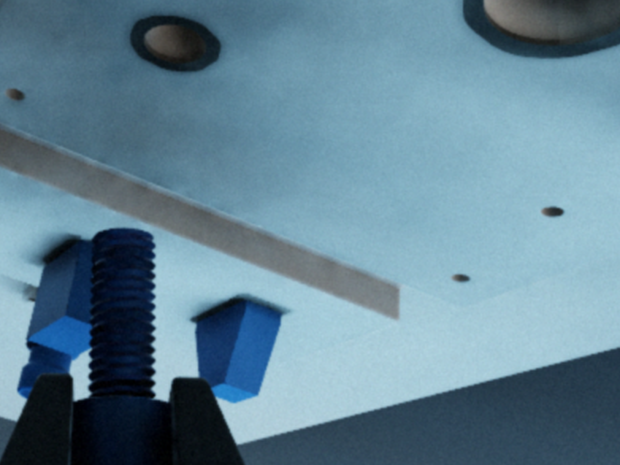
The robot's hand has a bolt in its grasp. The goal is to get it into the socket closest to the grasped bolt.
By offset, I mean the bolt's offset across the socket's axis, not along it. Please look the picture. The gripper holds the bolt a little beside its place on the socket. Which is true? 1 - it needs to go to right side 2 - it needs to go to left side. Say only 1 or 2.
1

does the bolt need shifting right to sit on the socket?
yes

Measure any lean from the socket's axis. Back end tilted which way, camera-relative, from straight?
Away from the camera.

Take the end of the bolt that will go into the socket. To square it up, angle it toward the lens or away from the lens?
Away from the lens

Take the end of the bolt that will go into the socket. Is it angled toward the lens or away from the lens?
Toward the lens

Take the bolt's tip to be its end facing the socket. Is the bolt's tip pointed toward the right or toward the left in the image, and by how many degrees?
Toward the left, 10°

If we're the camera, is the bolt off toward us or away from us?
away from us

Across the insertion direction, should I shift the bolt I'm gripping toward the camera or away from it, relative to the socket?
I should shift it toward the camera.

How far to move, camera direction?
2.2 mm toward the camera.
